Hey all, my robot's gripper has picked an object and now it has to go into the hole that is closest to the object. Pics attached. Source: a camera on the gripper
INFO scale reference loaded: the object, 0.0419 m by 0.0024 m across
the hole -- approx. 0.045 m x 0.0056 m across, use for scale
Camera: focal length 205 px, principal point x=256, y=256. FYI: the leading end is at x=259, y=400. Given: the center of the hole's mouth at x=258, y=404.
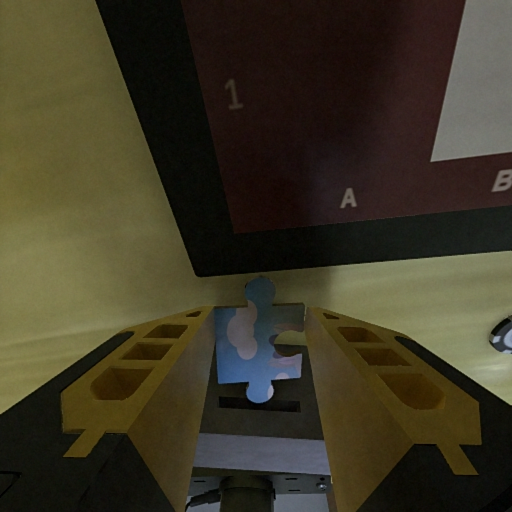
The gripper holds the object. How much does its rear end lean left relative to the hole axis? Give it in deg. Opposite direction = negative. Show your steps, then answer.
Leading end at x=259, y=400
50 mm back along its center line: x=259, y=316
If it were straight, that would be at x=266, y=335
The difference has a component of 8.9 px left
At about 2.28 px/mm, that's 8.9 / 2.28 = 3.9 mm
Its rear end leans asin(3.9 / 50) = 4° that way, so its leading end points right
=> +4
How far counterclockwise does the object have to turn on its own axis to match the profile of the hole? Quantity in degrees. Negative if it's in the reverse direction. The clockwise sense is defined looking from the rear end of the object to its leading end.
-6
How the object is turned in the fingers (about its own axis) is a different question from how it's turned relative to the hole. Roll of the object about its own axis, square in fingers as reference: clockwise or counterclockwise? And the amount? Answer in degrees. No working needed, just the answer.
counterclockwise, 5 degrees
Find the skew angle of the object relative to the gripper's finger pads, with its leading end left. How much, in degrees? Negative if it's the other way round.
-1
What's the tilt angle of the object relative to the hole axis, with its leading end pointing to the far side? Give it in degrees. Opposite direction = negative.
-13
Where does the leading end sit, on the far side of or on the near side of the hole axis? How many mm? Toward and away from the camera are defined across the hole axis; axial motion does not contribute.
near side, 0.4 mm
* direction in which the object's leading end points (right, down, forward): [0.00, 0.97, 0.26]
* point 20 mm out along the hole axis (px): x=261, y=383
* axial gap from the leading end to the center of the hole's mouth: 4.7 mm
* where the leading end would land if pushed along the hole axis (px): x=259, y=405
